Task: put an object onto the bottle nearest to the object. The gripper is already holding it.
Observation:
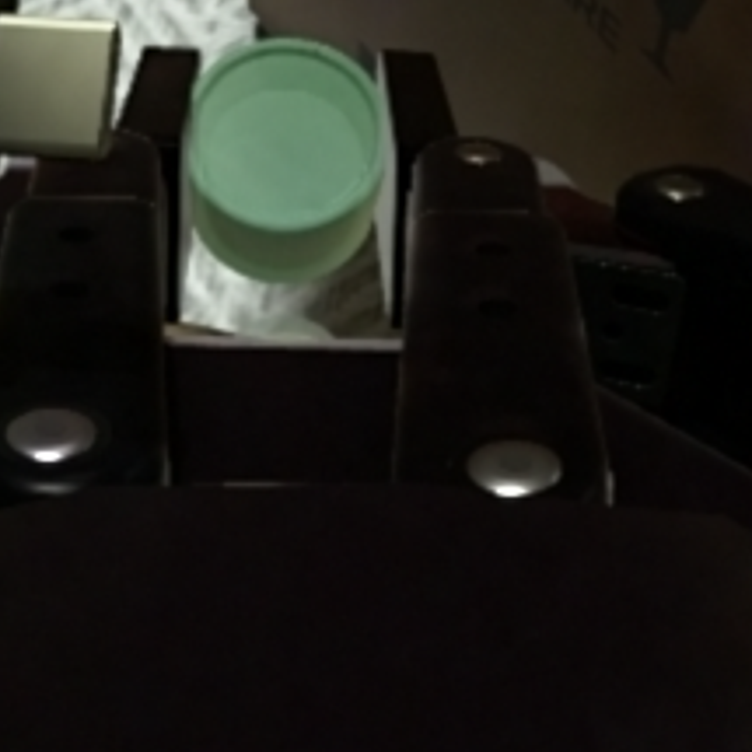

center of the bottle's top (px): (282, 371)
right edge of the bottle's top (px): (346, 366)
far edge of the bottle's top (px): (278, 314)
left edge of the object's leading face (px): (187, 200)
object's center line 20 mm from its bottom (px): (285, 132)
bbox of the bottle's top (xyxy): [218, 314, 347, 430]
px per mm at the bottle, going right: 6.7
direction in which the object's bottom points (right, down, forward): [-0.10, 0.43, 0.90]
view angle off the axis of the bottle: 26°
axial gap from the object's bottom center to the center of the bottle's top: 35 mm
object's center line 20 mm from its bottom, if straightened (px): (276, 102)
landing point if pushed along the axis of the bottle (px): (289, 321)
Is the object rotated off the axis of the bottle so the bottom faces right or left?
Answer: left
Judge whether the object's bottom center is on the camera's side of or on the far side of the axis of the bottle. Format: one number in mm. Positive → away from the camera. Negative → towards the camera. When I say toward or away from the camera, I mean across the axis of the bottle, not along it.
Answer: 8
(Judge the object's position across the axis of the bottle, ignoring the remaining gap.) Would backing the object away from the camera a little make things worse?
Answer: Yes
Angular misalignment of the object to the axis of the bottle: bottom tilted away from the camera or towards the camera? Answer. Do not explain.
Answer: away
